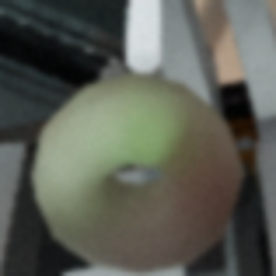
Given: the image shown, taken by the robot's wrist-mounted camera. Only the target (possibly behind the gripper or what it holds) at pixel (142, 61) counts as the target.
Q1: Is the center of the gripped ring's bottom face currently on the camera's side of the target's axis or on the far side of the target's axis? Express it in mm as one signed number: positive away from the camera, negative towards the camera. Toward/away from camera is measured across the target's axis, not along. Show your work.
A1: Leading end at (138, 146), target at (142, 61)
Gap along the axis ≈ 2.3 mm
Pushed straight on, it lands at (139, 130)
Its miss has a component of 68.8 px away from the camera
Scale that way ≈ 8.72 px/mm
Offset = 68.8 / 8.72 = 7.9 mm
Answer: 7.9
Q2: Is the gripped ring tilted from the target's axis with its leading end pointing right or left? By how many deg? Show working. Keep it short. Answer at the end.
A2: Leading end at (138, 146)
10 mm back along its center line: (134, 224)
If it were straight, that would be at (134, 232)
The difference has a component of 0.3 px right
At about 12.42 px/mm, that's 0.3 / 12.42 = 0.0 mm
Its tail end leans asin(0.0 / 10) = 0° that way
Answer: 0°
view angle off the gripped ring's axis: 37°
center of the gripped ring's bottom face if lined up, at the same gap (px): (141, 76)
